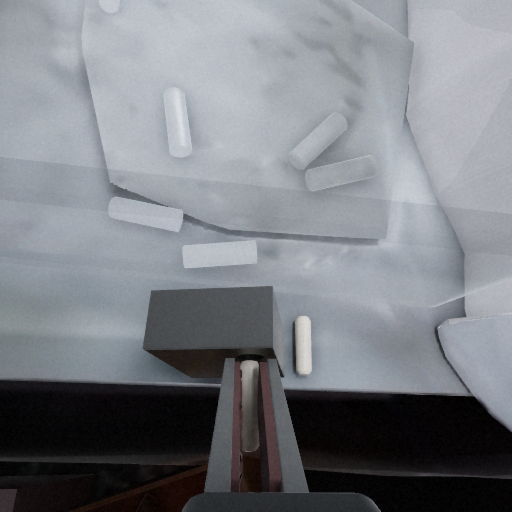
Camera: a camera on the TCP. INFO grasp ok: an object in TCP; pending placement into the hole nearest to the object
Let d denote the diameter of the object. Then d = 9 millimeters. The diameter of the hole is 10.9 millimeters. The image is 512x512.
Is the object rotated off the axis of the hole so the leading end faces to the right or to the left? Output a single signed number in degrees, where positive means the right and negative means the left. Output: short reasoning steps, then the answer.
Leading end at (249, 360)
30 mm back along its center line: (248, 442)
If it were straight, that would be at (247, 442)
The difference has a component of 0.6 px to the right
At about 2.69 px/mm, that's 0.6 / 2.69 = 0.2 mm
Its tail end leans asin(0.2 / 30) = 0° that way
Answer: 0

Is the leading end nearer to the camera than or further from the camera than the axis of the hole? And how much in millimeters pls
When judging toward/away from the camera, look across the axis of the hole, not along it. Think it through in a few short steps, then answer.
Leading end at (249, 360), hole at (250, 357)
Gap along the axis ≈ 2.0 mm
Pushed straight in, it lands at (249, 356)
Its miss has a component of 0.9 px nearer to the camera
Scale that way ≈ 0.53 px/mm
Offset = 0.9 / 0.53 = 1.7 mm
Answer: nearer, 1.7 mm

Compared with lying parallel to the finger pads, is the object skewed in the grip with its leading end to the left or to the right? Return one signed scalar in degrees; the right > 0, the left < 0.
0

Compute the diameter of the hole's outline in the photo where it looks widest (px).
27 px

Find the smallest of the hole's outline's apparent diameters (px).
6 px
